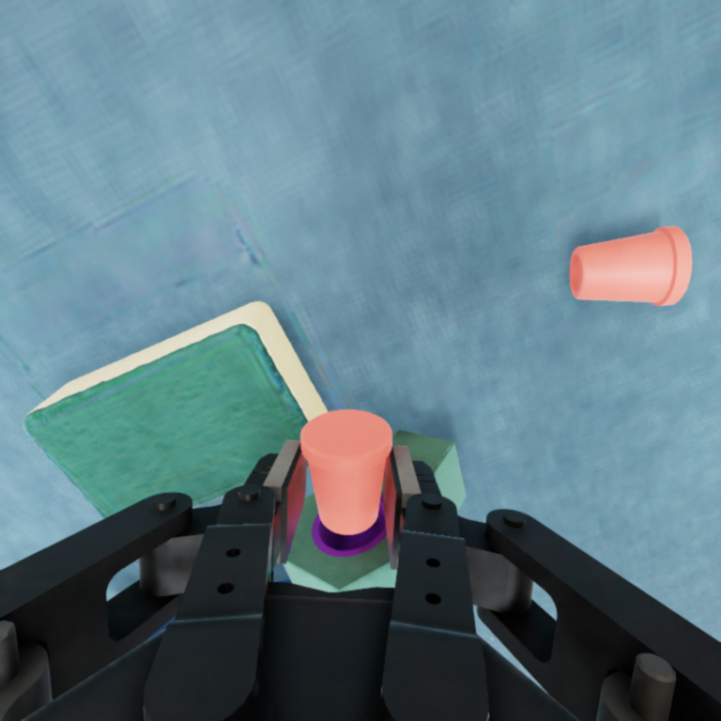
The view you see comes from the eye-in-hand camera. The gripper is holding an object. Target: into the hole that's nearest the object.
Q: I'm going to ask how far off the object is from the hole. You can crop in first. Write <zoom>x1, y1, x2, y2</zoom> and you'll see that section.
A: <zoom>170, 370, 430, 630</zoom>
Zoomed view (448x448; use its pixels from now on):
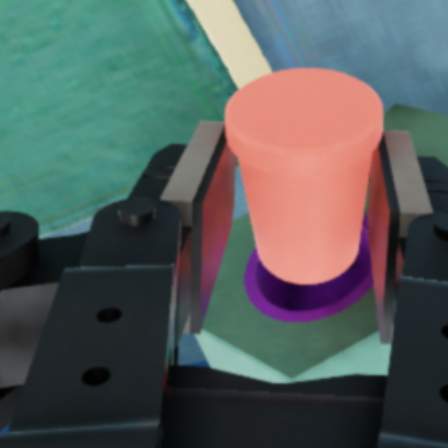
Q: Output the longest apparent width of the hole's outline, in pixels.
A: 125 px
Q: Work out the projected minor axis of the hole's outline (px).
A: 88 px
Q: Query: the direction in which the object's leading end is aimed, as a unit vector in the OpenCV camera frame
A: [0.01, 0.92, 0.40]
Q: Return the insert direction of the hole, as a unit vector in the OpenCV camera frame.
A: [0.26, 0.87, 0.41]
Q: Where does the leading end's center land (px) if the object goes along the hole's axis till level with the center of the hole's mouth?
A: [326, 298]
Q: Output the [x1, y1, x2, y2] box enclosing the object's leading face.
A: [257, 214, 358, 287]
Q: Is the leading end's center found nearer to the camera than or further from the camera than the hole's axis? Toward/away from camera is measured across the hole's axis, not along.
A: nearer
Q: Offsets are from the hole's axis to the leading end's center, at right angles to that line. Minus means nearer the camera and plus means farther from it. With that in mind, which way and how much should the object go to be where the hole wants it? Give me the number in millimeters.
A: +11.8 mm
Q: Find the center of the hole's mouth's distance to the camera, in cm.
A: 18.2 cm
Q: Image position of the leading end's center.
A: [308, 248]
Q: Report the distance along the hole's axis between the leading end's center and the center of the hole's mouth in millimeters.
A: 14.2 mm
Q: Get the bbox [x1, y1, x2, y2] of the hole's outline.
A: [256, 215, 374, 310]
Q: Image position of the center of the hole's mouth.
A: [314, 259]
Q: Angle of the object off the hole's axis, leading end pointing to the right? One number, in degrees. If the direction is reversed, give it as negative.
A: -14
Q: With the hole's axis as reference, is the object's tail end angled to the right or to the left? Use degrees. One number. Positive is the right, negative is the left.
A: +14
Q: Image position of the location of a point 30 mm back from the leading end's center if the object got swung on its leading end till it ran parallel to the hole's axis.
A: [264, 130]
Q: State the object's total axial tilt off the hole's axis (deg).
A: 15°
